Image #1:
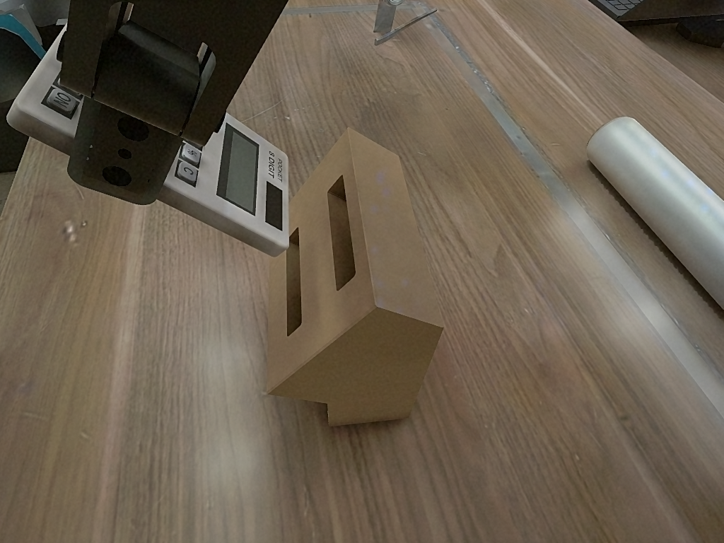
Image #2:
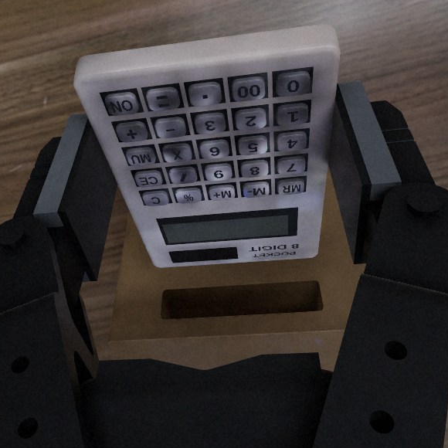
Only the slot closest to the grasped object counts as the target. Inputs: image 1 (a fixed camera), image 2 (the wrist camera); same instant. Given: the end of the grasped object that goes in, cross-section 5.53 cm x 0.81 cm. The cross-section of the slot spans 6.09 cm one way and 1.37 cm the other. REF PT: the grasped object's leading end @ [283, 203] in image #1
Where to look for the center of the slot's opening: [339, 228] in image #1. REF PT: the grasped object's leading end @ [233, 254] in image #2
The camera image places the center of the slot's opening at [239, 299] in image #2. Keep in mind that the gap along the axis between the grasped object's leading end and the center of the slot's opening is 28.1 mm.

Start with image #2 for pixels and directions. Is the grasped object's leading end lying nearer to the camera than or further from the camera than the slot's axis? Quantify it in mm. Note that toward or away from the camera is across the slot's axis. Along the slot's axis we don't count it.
Nearer, 0.4 mm
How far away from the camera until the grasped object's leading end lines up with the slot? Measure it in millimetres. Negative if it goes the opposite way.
+0.4
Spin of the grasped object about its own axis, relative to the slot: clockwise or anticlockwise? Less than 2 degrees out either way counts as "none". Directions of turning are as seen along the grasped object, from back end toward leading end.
none
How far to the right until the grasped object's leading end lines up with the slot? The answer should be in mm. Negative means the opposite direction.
-0.3
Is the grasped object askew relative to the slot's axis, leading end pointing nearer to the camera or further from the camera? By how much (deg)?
Further, 11 degrees
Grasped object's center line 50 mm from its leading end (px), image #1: [166, 131]
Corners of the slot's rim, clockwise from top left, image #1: [342, 173], [356, 274], [336, 292], [327, 191]
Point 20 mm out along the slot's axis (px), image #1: [300, 212]
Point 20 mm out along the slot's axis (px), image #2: [234, 267]
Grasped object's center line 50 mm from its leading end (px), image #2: [218, 162]
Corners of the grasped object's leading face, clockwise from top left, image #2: [156, 249], [313, 238], [316, 258], [155, 269]
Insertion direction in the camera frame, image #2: [0.17, 0.70, 0.69]
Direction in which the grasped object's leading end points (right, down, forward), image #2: [0.17, 0.56, 0.81]
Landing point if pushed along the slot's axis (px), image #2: [240, 300]
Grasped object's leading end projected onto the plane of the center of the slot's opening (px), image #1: [340, 227]
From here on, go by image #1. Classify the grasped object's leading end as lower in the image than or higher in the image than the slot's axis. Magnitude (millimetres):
Higher, 0.5 mm
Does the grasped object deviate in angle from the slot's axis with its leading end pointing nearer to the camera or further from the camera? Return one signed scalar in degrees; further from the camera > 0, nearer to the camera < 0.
+7
